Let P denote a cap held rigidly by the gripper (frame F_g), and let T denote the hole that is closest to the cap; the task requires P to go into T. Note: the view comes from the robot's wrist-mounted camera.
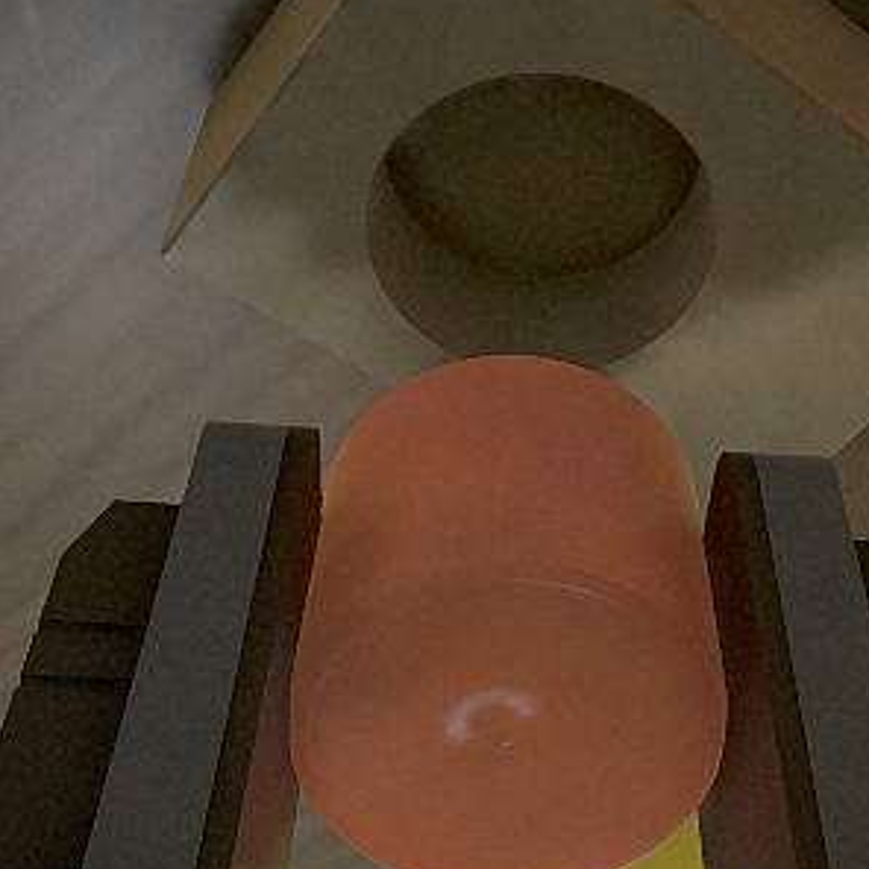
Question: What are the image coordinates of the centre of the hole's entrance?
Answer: (541, 234)
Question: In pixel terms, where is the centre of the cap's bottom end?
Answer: (511, 521)
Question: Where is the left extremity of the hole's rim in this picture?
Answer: (364, 230)
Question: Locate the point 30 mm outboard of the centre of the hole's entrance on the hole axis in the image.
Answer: (540, 479)
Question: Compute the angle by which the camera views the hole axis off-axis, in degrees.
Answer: 32.2°
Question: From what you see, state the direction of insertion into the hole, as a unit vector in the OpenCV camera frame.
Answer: [-0.03, -0.64, 0.77]
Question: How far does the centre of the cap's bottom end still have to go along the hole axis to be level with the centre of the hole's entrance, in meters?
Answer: 0.0233 m
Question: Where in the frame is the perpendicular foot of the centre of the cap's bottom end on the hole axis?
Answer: (540, 415)
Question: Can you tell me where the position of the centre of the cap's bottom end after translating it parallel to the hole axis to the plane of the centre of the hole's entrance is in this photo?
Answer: (516, 334)
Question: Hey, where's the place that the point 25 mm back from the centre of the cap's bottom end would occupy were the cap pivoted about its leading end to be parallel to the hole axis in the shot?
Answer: (504, 795)
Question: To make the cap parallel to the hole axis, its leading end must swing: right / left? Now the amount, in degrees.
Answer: right, 0.4°
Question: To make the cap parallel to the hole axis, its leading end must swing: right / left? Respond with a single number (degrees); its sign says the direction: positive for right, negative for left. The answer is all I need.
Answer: 0.4
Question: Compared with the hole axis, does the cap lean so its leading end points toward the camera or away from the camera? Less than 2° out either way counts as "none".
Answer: away
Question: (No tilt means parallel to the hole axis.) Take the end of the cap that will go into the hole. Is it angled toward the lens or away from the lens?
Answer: Away from the lens
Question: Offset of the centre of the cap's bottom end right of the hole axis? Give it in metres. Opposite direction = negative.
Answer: -0.0019
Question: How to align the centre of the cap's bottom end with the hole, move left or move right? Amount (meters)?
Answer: right, 0.0019 m
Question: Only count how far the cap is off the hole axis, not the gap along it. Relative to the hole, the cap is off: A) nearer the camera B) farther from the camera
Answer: B
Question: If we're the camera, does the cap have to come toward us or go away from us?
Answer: toward us
